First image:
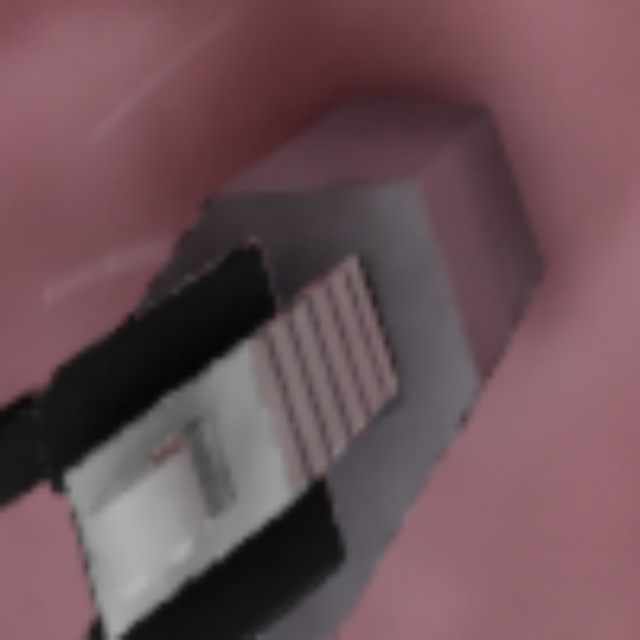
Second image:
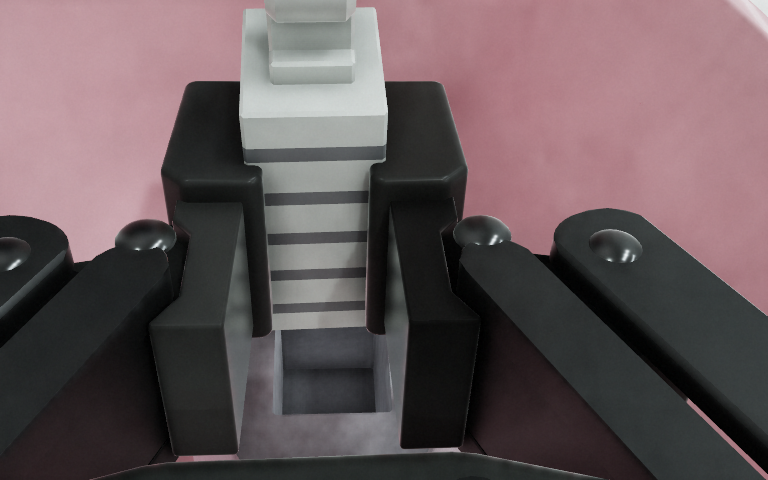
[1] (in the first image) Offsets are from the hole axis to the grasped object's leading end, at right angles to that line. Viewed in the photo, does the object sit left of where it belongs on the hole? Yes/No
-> No
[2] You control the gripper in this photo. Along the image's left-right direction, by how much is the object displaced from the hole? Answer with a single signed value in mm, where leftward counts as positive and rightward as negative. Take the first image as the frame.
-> -1.1 mm
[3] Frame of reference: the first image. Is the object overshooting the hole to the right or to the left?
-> right
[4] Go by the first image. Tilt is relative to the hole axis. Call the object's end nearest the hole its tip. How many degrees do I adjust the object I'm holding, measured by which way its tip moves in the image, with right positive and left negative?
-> -4°
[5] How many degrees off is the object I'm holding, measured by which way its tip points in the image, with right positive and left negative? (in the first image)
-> 4°
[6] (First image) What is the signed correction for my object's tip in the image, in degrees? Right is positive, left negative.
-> -4°
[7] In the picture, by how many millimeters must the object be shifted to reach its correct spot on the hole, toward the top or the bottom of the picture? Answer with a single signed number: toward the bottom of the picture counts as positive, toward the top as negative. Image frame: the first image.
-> +2.6 mm
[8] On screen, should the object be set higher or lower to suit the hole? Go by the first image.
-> lower
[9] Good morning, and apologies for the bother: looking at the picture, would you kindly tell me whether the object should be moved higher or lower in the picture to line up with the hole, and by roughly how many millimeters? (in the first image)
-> Lower, by 2.6 mm
